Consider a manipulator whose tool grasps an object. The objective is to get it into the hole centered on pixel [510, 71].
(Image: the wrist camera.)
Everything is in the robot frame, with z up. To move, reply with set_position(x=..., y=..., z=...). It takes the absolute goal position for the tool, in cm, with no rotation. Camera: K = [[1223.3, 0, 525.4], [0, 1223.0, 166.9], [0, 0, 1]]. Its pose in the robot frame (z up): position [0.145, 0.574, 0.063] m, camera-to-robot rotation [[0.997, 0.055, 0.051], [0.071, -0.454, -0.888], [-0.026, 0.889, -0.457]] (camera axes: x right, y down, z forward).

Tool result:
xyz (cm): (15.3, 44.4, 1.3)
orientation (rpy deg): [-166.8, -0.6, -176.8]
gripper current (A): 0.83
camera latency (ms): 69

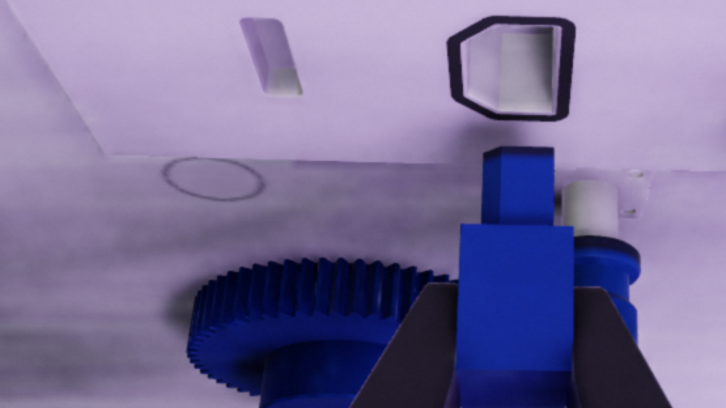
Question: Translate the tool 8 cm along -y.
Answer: set_position(x=15.3, y=36.4, z=1.3)

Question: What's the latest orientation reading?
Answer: [-166.8, -0.6, -176.8]
